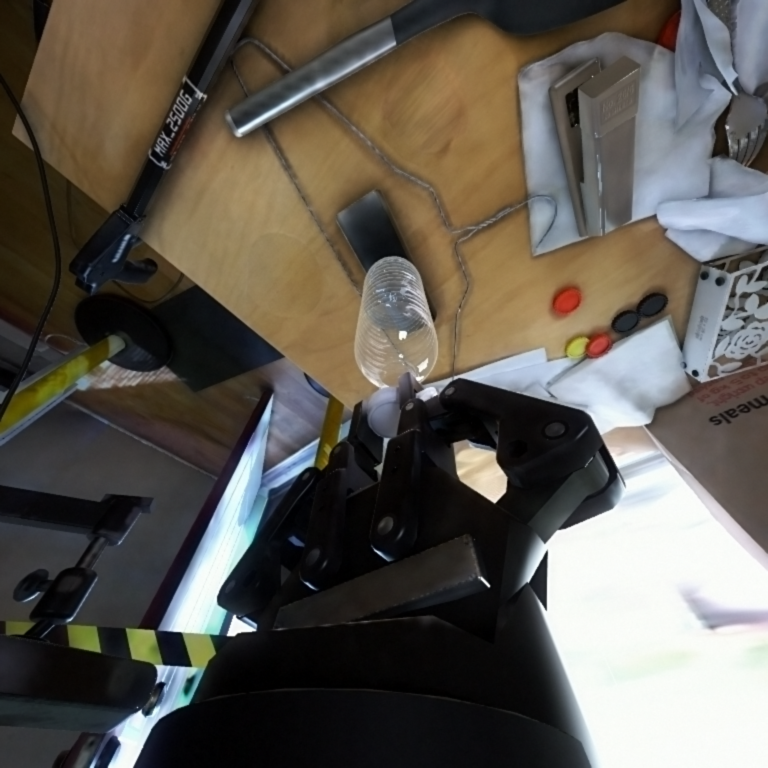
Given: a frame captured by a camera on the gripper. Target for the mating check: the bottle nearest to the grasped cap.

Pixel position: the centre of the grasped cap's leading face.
[391, 407]
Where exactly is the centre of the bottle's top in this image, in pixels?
[397, 379]
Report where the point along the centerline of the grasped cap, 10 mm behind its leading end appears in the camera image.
[392, 418]
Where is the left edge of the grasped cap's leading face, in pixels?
[366, 408]
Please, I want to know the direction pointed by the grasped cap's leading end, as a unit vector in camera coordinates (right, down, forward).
[-0.01, -0.50, 0.86]
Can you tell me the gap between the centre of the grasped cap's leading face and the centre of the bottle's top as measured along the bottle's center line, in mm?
28 mm
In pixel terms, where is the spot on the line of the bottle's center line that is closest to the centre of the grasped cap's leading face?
[399, 408]
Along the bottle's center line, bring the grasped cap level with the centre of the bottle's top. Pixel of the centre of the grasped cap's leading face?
[391, 378]
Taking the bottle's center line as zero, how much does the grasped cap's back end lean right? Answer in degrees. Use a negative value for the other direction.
2
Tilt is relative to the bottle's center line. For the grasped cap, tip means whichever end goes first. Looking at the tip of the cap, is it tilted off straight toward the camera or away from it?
Away
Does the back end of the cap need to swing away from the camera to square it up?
Yes
